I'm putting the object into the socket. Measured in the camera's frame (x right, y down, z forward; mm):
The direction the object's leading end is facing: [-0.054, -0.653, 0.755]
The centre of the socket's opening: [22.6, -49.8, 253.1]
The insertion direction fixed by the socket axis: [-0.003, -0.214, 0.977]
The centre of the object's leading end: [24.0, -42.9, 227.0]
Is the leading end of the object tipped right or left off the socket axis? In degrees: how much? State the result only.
Left, 3.0°
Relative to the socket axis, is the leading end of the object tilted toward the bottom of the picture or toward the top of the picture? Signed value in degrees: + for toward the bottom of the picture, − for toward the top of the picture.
-28.4
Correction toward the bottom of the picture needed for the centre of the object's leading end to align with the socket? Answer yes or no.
No
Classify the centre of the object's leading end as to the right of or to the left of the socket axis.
Right
